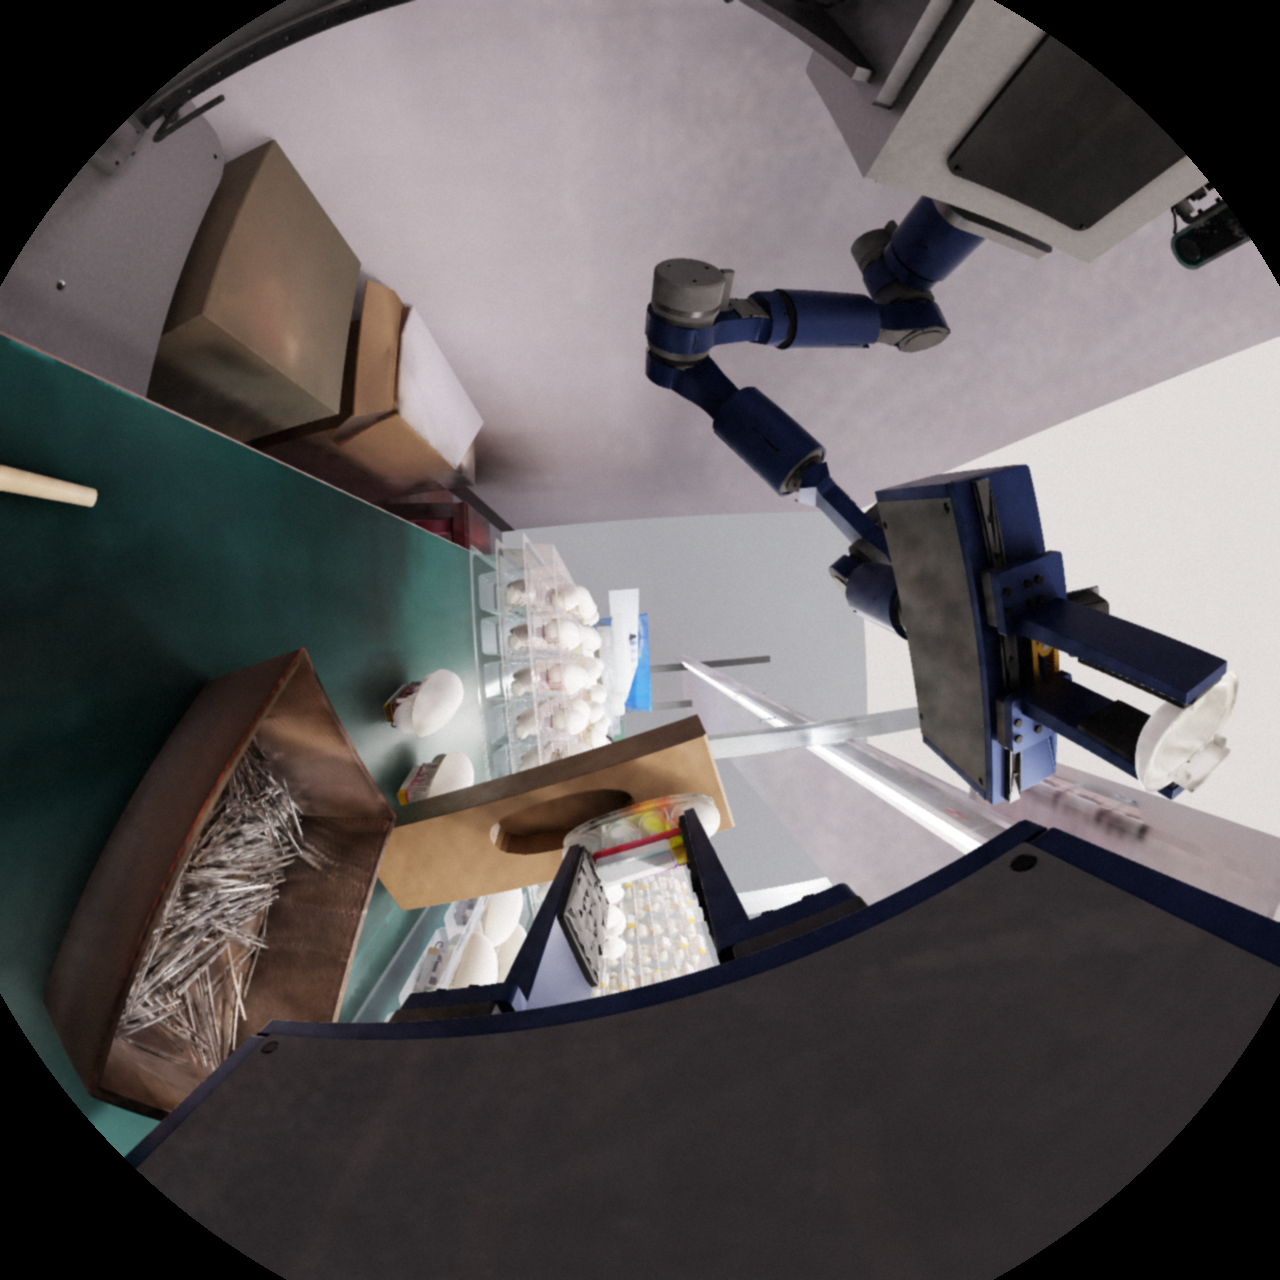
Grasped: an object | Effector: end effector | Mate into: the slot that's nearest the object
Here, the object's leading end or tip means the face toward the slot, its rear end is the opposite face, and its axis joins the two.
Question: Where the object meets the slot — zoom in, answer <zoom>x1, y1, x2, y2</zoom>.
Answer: <zoom>470, 610, 900, 1040</zoom>
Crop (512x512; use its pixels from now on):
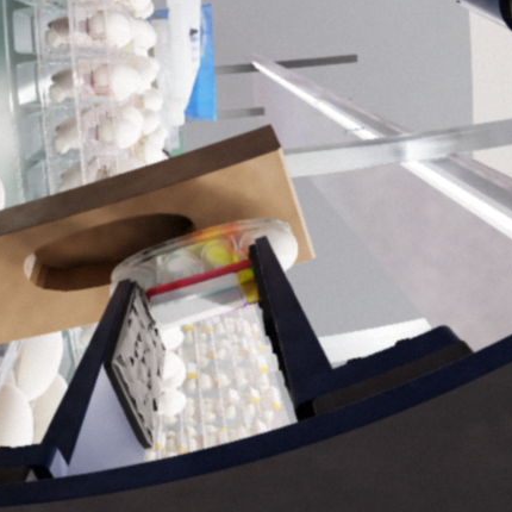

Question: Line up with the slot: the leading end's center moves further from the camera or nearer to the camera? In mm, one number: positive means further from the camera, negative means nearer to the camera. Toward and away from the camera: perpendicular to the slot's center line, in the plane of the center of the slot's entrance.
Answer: 7

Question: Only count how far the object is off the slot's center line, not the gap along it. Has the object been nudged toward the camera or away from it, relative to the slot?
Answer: Toward it

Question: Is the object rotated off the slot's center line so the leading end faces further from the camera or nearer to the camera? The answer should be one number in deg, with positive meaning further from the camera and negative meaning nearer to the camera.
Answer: -1
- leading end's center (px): [201, 259]
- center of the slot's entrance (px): [108, 254]
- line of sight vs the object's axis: 37°
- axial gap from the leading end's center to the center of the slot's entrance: 12 mm
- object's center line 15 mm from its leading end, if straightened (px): [204, 287]
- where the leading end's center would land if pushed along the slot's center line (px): [198, 239]
